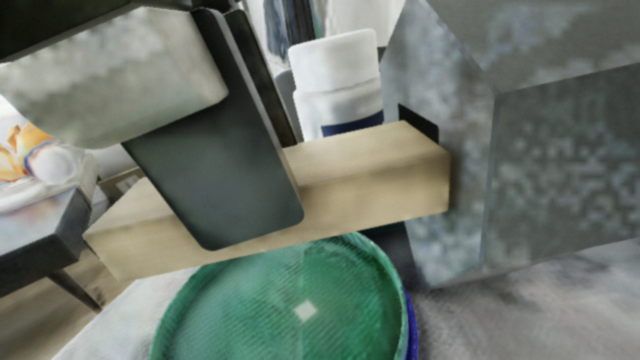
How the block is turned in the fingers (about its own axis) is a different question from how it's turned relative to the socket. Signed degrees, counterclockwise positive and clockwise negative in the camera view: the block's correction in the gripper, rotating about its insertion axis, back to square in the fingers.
-3°

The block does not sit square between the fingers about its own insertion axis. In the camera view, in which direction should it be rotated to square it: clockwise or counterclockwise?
Clockwise

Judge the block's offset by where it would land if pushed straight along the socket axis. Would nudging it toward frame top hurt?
No

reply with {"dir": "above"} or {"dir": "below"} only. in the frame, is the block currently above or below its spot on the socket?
{"dir": "below"}

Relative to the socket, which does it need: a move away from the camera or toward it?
away

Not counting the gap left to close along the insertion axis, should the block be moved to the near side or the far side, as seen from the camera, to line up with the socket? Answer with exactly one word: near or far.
far
